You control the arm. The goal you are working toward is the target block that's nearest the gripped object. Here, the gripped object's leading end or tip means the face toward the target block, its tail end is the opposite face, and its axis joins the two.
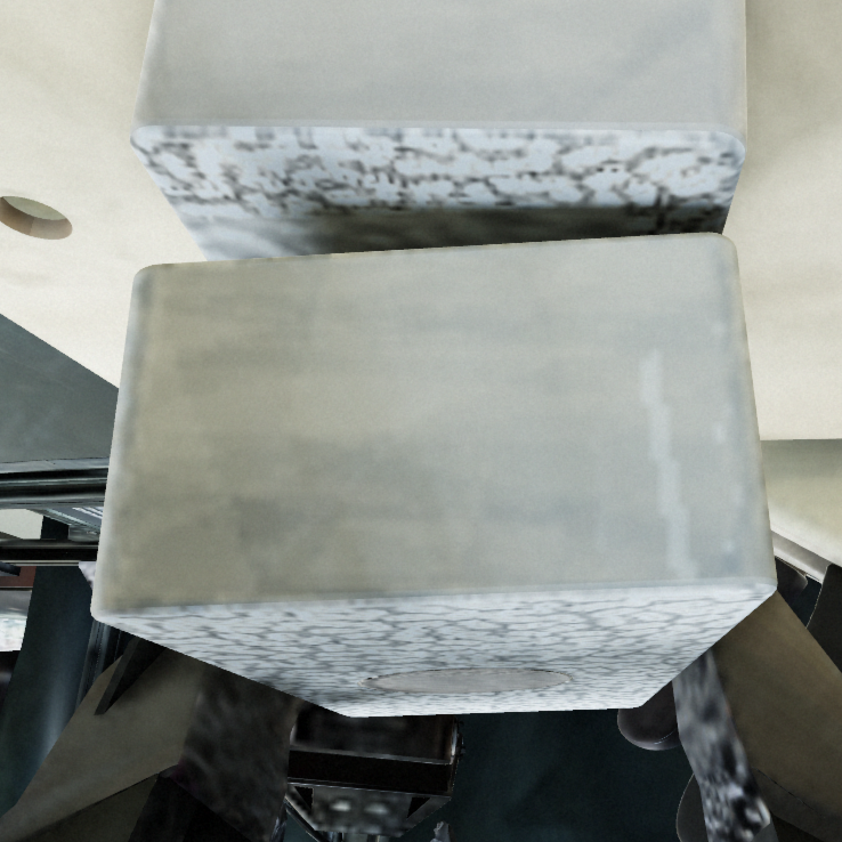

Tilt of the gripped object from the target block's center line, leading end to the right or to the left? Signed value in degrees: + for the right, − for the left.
-6.1

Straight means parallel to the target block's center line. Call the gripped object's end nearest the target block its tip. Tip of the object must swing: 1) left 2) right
2

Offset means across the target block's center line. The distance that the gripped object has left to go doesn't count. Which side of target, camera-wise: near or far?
Far.

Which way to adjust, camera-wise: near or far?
Near.

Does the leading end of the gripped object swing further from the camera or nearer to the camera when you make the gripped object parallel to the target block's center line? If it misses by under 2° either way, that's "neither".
neither

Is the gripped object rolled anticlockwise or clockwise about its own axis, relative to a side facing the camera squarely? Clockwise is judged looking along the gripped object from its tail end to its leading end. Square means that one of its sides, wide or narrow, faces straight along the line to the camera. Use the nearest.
anticlockwise

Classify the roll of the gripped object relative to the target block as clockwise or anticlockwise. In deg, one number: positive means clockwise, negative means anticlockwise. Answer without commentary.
1.1

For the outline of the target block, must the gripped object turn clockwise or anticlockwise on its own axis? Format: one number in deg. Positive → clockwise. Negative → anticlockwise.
-1.1

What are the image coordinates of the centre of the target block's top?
(474,385)

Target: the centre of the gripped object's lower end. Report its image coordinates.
(469,451)

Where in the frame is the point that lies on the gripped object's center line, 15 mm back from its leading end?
(473,610)

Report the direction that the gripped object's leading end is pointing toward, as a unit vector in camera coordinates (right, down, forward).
[-0.03, -0.94, 0.33]

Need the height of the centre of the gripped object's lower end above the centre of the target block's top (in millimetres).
5.4

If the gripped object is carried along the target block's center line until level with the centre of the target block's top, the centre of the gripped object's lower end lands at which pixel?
(474,397)

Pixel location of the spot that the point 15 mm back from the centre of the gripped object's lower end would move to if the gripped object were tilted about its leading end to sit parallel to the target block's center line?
(455,610)

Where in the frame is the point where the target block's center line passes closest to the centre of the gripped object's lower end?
(469,440)
